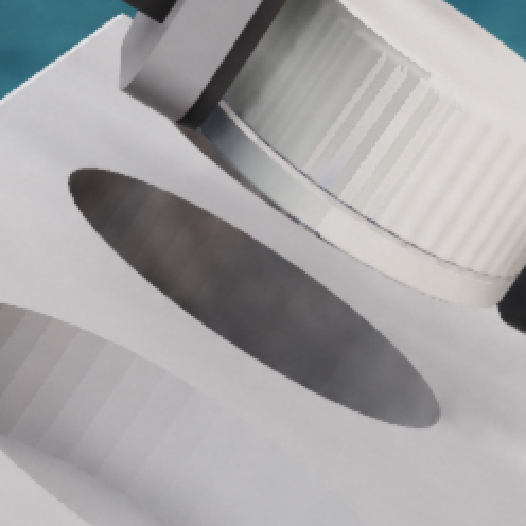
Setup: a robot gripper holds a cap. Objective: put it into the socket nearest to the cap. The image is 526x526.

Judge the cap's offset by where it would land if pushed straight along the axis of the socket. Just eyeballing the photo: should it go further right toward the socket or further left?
It should go further left.

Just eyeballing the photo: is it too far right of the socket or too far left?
It's too far right.

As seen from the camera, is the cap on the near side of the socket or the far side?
near

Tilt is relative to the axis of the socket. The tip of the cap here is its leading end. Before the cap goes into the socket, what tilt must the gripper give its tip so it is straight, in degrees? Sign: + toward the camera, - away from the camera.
+4°
